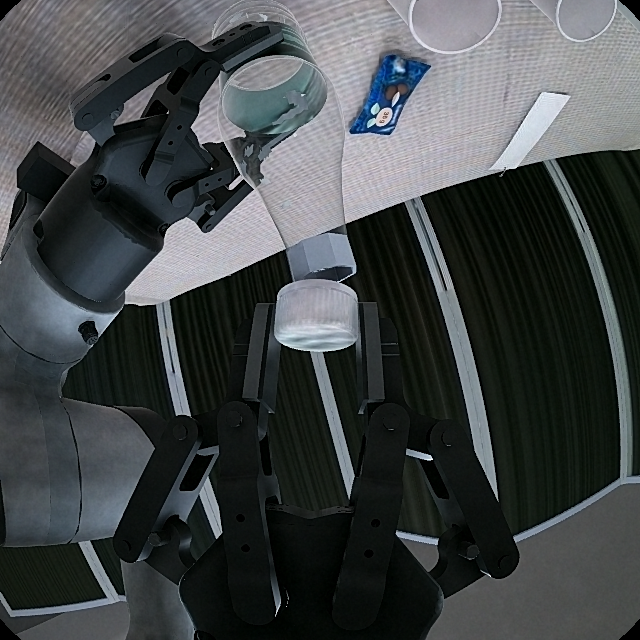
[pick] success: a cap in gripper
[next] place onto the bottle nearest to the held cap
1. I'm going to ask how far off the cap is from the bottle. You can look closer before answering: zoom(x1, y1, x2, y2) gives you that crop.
zoom(240, 250, 380, 390)
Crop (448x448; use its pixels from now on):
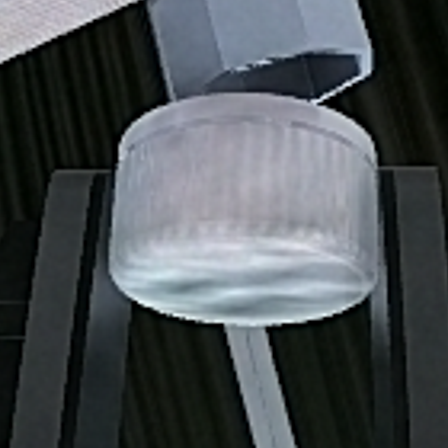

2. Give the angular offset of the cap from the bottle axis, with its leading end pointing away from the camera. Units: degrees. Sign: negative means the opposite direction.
15.7

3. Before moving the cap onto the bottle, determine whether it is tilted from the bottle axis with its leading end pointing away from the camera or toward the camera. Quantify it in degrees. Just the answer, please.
Away, 15.7°

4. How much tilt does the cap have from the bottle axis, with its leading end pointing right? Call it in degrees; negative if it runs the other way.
13.9

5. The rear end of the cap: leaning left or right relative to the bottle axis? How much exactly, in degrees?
Left, 13.9°

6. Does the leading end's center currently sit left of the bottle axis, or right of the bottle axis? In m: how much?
Left, 0.006 m

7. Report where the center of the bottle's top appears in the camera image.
[277, 87]

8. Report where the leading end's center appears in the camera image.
[247, 157]

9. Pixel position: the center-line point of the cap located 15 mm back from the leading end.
[244, 272]

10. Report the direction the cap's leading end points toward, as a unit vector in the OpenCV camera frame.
[0.02, -0.92, 0.39]

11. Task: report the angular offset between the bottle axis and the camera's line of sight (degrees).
73.7°

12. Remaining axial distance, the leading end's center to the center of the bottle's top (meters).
0.008 m

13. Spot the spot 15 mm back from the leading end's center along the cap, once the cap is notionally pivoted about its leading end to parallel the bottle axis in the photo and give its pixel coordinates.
[278, 275]

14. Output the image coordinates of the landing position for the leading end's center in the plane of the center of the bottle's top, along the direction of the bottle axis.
[232, 98]

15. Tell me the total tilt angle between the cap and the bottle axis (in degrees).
20.9°
